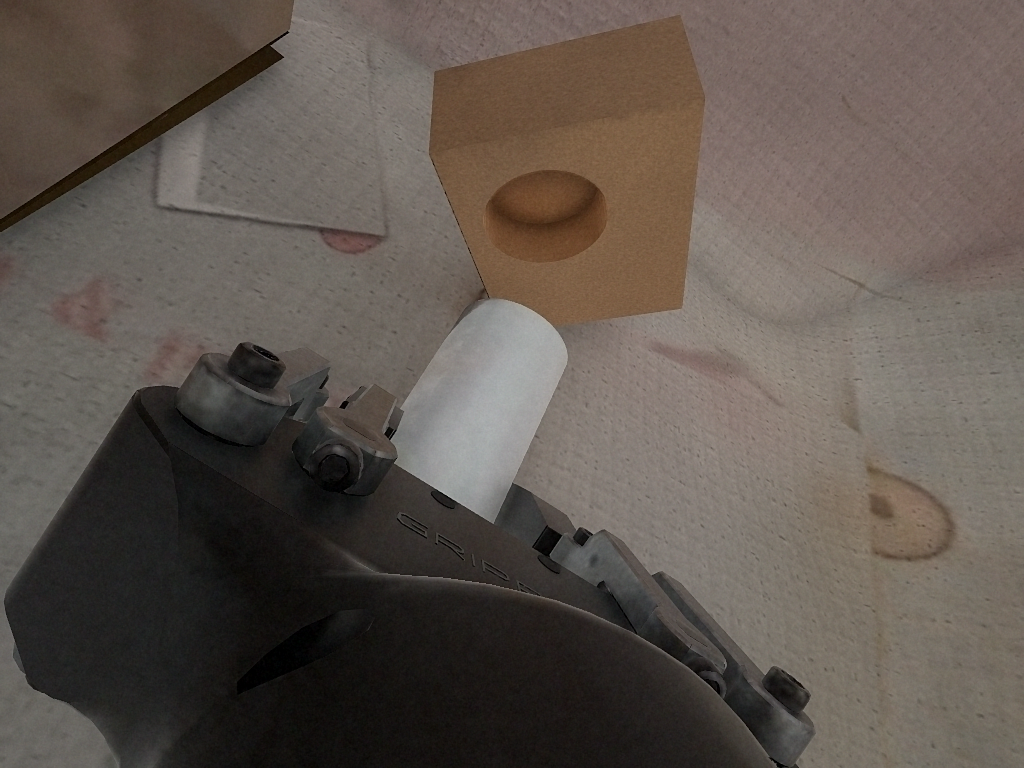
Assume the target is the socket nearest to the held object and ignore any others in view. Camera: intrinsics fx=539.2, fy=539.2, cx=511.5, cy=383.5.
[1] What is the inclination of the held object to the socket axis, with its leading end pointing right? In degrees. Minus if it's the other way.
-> +24

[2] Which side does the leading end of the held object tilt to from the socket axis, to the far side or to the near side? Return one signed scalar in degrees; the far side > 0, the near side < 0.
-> +9

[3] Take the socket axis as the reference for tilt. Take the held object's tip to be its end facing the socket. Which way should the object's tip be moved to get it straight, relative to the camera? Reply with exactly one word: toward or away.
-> toward

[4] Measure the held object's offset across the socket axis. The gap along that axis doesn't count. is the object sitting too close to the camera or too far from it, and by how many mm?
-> too far from the camera, 21 mm

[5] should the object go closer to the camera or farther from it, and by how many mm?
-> closer to the camera, 21 mm

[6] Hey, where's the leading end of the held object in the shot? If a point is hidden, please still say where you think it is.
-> (512,342)

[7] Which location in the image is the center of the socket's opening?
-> (545,220)

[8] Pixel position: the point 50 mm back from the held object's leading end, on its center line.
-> (450,455)

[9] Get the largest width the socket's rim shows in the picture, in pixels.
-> 126 px

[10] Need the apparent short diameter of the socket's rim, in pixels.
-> 91 px

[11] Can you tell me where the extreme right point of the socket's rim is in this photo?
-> (608,217)

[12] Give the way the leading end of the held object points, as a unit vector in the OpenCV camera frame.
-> [0.39, -0.75, 0.53]

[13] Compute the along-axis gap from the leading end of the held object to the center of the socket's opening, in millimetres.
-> 37 mm

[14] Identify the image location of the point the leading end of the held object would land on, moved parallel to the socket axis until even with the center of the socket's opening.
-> (510,261)
